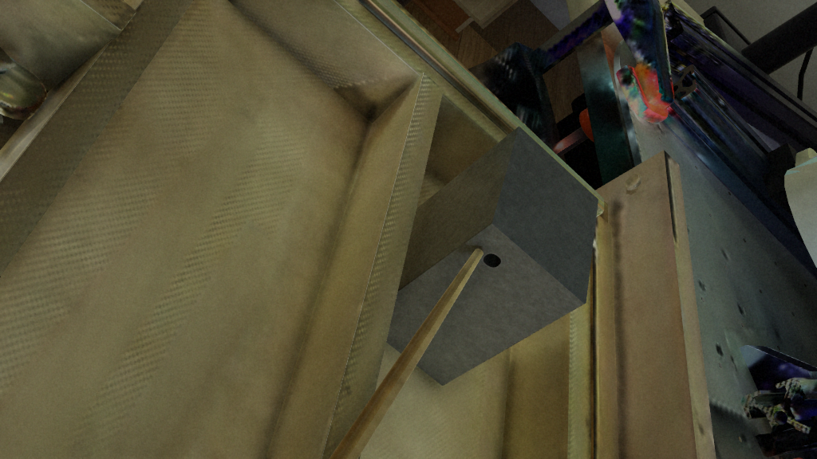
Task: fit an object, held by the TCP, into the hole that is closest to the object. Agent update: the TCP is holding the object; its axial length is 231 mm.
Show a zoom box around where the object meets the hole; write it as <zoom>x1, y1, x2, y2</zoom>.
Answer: <zoom>440, 200, 540, 300</zoom>
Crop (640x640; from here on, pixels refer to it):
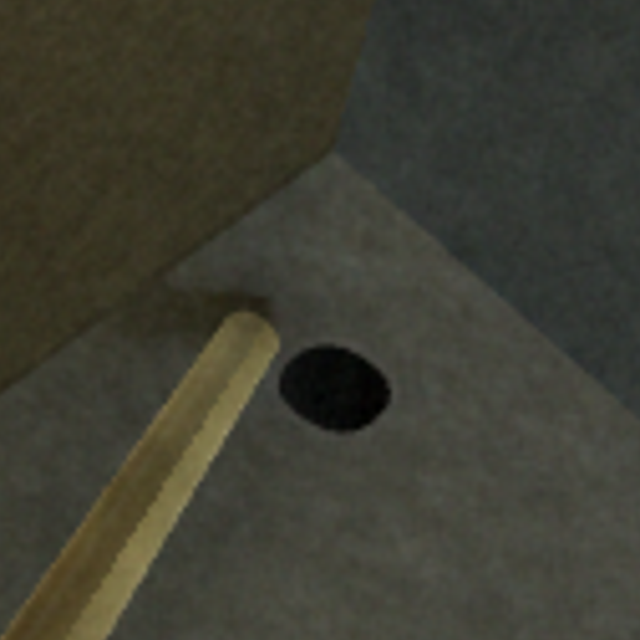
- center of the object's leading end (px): (251, 335)
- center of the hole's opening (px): (334, 389)
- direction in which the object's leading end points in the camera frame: [0.46, -0.59, 0.67]
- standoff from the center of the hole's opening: 1 mm
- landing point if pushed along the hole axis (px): (256, 316)
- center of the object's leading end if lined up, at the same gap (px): (329, 408)

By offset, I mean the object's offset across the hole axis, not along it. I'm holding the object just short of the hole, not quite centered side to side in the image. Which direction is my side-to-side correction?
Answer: Rightward.

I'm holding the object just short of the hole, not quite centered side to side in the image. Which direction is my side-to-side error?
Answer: Leftward.

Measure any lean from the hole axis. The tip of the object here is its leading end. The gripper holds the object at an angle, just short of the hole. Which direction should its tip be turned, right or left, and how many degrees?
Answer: Left, 12 degrees

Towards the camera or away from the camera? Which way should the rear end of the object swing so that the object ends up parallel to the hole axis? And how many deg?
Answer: towards, 4°

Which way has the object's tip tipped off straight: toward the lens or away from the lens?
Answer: Toward the lens, by 4°.

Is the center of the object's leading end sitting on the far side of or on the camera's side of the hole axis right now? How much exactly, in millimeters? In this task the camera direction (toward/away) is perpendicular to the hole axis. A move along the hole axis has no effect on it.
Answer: camera's side, 3 mm

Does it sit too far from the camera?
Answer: No.
